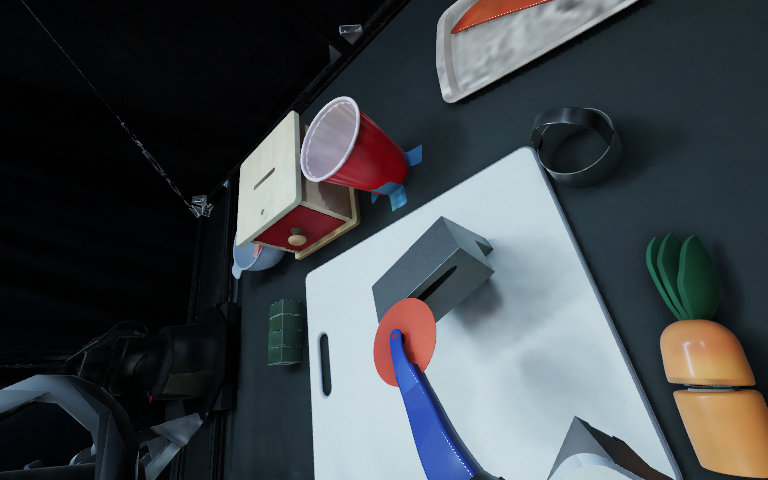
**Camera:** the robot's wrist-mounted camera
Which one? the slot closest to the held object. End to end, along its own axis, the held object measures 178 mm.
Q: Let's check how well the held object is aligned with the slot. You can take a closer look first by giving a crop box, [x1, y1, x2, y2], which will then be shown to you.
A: [190, 170, 500, 480]
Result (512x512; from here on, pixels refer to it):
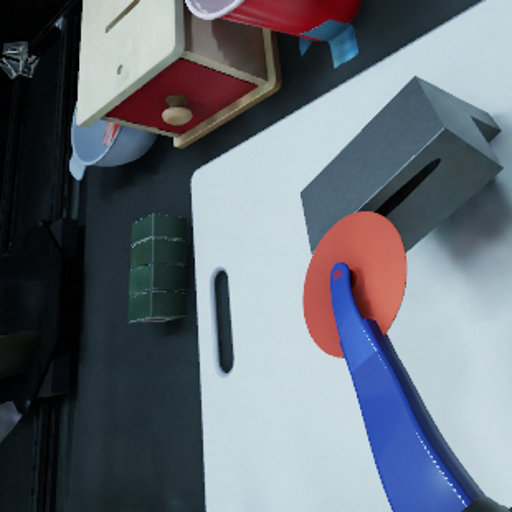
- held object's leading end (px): (326, 233)
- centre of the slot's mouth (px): (392, 203)
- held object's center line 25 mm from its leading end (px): (346, 271)
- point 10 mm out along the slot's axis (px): (397, 218)
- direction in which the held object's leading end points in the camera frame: [-0.34, -0.49, 0.80]
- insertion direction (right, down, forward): [-0.15, -0.56, 0.81]
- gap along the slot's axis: 3.5 mm
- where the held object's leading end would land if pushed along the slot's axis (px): (325, 228)

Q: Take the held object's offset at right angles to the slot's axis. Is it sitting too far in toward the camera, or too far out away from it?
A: Too far out away from it

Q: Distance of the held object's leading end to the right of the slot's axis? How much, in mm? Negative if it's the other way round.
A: -33.5

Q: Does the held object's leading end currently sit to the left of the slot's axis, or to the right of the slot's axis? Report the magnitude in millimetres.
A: 33.5 mm left

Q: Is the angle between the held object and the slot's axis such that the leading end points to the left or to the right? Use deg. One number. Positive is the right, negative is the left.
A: -11

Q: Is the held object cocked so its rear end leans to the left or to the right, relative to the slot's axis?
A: right

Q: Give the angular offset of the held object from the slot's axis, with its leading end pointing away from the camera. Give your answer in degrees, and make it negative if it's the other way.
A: 1
